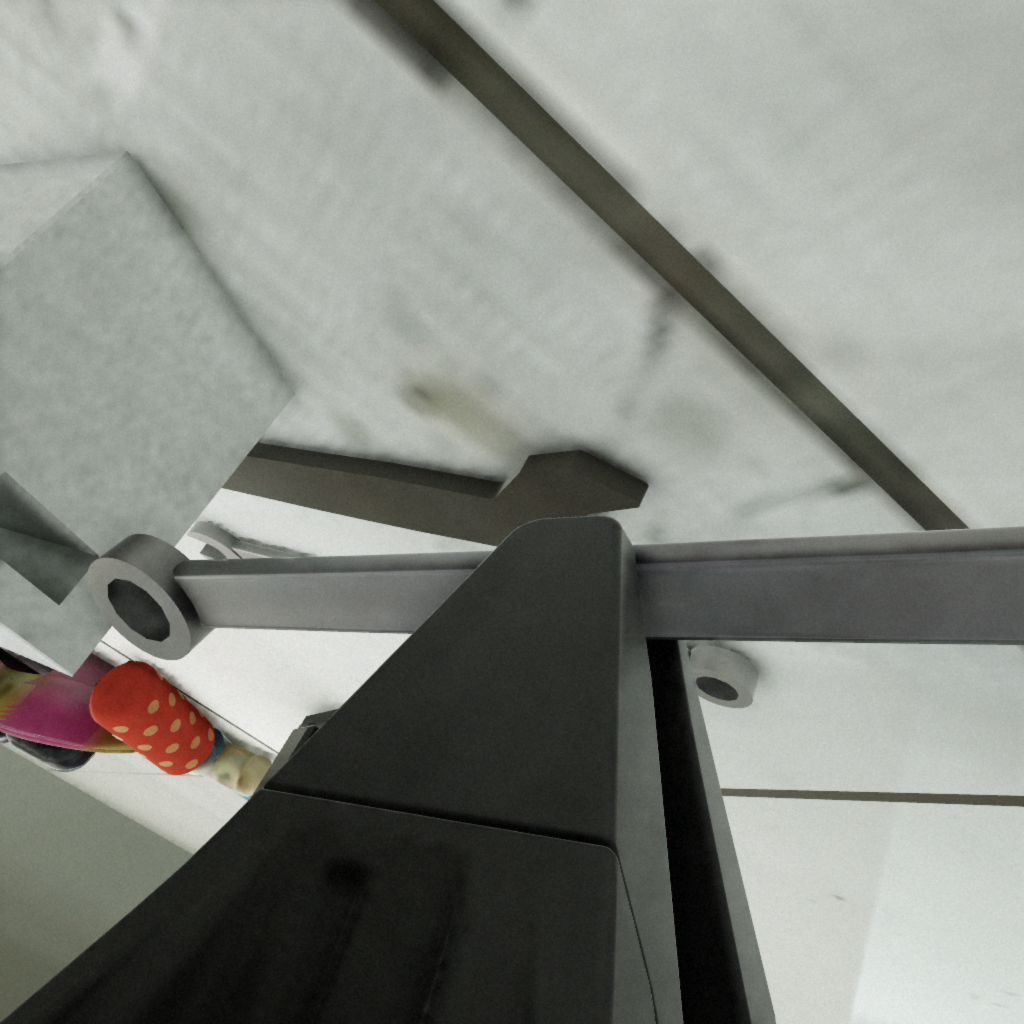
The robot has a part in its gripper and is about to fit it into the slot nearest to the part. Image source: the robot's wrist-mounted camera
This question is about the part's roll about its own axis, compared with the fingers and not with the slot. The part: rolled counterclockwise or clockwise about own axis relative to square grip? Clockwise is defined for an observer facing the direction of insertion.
clockwise

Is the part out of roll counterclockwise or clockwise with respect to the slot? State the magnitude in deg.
18° clockwise

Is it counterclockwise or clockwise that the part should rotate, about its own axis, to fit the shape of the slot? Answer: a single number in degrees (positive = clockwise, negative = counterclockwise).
-18

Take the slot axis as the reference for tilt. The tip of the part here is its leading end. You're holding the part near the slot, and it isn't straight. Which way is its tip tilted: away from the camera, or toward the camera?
away

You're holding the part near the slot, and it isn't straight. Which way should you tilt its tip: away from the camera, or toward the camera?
toward

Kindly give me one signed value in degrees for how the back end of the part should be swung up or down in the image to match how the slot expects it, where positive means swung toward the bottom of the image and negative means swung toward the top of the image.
+11°

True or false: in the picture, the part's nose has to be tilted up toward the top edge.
True

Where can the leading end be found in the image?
(115, 597)

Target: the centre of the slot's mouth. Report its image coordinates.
(33, 540)

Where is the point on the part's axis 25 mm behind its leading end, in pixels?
(232, 596)

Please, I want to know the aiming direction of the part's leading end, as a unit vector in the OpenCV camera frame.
[-0.85, 0.06, 0.53]

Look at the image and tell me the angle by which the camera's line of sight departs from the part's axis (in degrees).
33

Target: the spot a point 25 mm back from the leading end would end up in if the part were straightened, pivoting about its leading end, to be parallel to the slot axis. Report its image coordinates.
(232, 636)

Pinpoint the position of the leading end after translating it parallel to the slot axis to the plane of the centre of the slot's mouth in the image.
(28, 569)

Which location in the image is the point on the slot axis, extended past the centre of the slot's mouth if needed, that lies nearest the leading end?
(120, 566)
